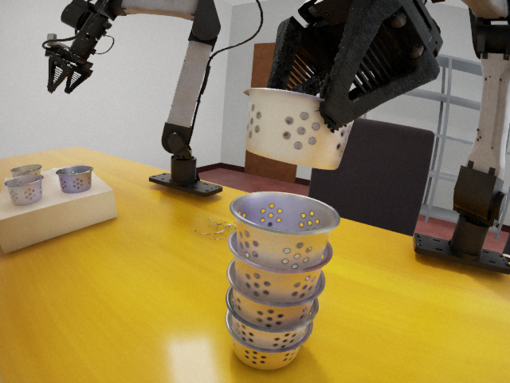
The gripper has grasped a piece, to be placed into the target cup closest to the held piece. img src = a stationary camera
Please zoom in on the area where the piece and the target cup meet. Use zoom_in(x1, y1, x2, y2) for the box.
zoom_in(180, 100, 370, 290)
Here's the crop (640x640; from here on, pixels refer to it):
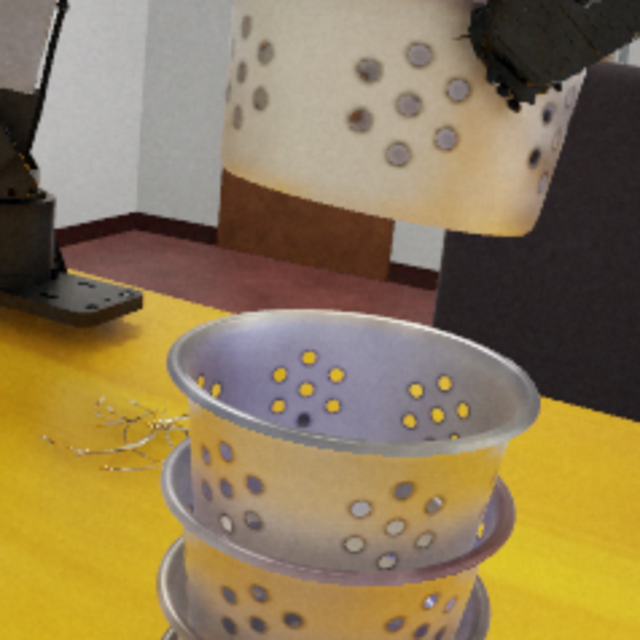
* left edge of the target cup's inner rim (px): (187,345)
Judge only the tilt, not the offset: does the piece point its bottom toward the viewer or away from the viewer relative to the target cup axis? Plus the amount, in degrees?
toward, 3°
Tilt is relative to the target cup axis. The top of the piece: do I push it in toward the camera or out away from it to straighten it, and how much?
In toward the camera, 3 degrees
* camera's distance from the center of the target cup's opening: 17.7 cm
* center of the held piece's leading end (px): (375,198)
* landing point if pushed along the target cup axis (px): (356,368)
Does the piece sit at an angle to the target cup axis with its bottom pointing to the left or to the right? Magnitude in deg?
left, 6°
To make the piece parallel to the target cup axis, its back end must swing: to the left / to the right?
left
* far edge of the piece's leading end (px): (376,184)
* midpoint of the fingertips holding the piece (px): (381,52)
